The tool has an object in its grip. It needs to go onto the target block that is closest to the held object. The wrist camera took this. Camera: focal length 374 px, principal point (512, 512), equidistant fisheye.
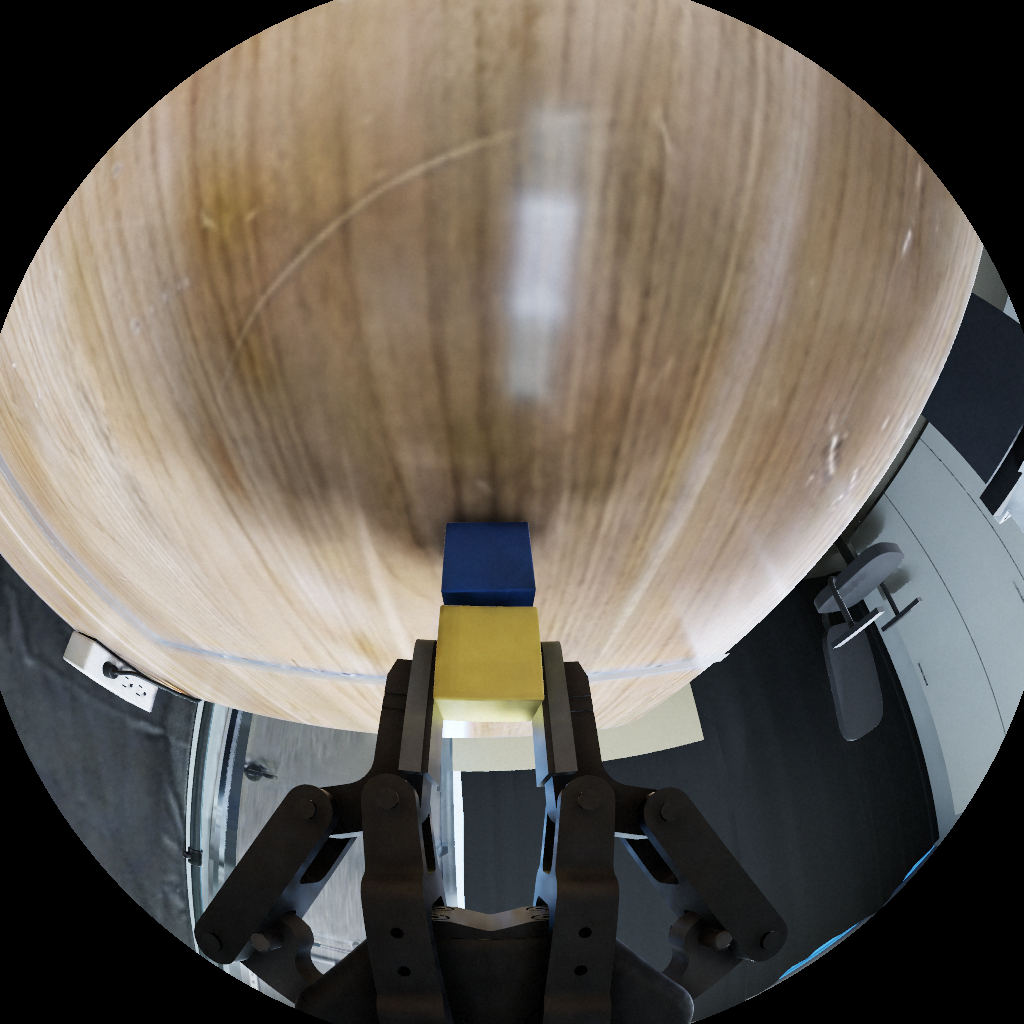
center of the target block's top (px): (488, 614)
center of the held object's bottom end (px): (488, 626)
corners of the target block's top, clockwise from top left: (440, 591), (537, 590), (529, 632), (448, 633)
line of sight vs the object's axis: 64°
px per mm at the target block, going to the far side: 1.6
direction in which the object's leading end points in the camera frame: [-0.03, -0.72, 0.69]
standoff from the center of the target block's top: 2.8 mm
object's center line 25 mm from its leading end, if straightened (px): (490, 709)
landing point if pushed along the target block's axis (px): (487, 618)

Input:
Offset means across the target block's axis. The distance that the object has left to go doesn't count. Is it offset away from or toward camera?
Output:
Away

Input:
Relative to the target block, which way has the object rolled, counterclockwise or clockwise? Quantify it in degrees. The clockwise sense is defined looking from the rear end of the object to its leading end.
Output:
clockwise, 1°

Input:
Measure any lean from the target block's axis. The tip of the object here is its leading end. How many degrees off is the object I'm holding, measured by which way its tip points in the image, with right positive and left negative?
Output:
2°

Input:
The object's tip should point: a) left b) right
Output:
a
